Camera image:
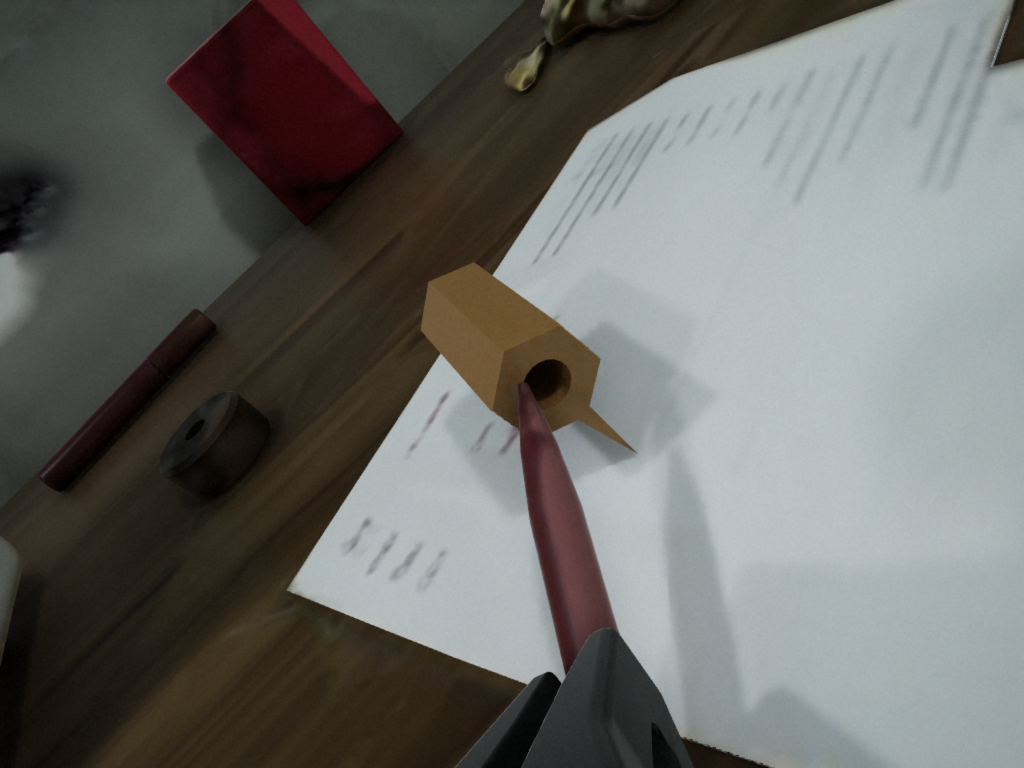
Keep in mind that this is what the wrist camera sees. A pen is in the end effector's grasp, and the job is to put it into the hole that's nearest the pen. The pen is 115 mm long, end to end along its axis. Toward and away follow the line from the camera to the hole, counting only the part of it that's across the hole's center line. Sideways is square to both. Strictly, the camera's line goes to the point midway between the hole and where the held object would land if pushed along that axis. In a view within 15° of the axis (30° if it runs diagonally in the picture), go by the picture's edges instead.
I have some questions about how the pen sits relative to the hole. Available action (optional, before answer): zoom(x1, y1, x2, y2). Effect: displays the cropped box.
zoom(400, 280, 640, 520)
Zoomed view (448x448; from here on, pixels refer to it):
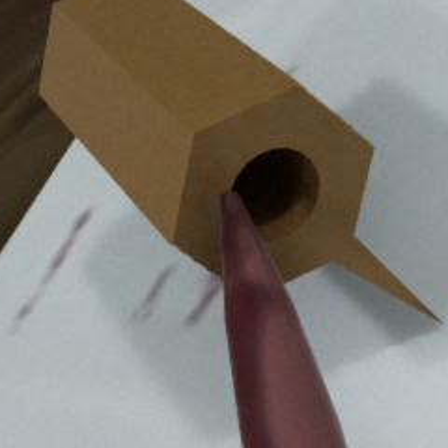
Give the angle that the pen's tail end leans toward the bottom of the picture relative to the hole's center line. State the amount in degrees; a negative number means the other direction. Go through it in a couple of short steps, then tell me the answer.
Leading end at [227, 193]
20 mm back along its center line: [268, 349]
If it were straight, that would be at [308, 271]
The difference has a component of 86.4 px toward the bottom of the picture
At about 10.87 px/mm, that's 86.4 / 10.87 = 7.9 mm
Its tail end leans asin(7.9 / 20) = 23° that way, so its leading end points toward the top of the picture
Answer: 23
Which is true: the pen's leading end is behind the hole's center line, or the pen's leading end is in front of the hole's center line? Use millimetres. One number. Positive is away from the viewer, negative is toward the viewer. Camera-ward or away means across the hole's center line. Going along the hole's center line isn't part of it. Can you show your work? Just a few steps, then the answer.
Leading end at [227, 193], hole at [274, 195]
Gap along the axis ≈ 1.6 mm
Pushed straight in, it lands at [222, 187]
Its miss has a component of 43.1 px toward the viewer
Scale that way ≈ 8.26 px/mm
Offset = 43.1 / 8.26 = 5.2 mm
Answer: -5.2
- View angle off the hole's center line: 32°
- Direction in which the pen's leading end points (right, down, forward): [-0.18, -0.73, 0.66]
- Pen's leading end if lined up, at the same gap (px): [280, 200]
